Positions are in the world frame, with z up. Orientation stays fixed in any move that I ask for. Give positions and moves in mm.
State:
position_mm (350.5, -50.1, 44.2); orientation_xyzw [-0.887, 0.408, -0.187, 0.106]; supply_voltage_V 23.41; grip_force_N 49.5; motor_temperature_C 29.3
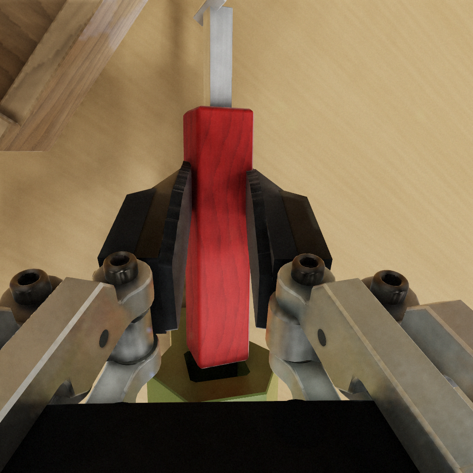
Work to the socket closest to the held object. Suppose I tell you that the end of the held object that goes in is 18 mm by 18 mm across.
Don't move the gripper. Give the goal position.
(350.5, -50.1, 44.2)
